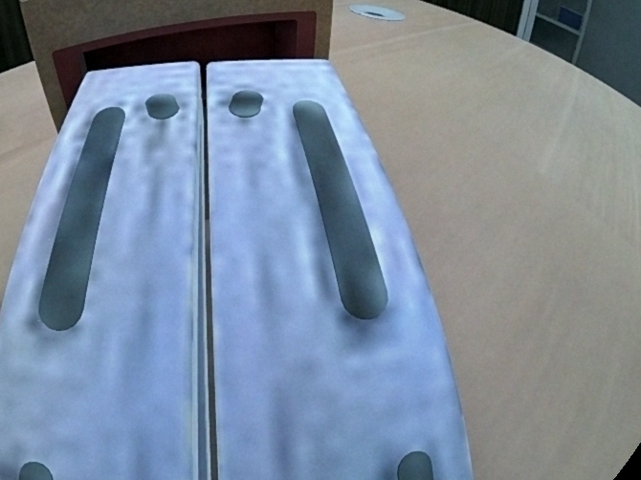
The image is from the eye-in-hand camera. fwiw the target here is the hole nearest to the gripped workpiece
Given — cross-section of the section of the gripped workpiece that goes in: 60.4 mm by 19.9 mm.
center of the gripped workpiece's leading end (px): (209, 92)
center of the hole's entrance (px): (197, 66)
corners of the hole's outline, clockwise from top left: (77, 52), (297, 17), (294, 83), (95, 123)
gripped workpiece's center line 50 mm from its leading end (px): (215, 276)
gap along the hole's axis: 11.2 mm
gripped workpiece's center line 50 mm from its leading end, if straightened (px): (305, 235)
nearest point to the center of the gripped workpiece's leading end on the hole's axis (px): (208, 81)
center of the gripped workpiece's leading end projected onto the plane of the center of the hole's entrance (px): (198, 76)

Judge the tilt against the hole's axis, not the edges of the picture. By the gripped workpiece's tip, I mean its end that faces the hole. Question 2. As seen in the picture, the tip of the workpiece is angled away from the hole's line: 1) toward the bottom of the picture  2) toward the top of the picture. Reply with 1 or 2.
2

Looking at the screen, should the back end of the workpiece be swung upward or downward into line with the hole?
upward

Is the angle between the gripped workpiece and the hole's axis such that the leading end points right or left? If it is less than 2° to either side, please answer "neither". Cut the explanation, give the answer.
right

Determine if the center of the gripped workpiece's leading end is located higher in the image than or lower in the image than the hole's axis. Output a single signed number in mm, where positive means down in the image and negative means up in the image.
+3.1

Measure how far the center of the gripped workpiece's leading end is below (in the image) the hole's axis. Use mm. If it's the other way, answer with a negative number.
+3.1
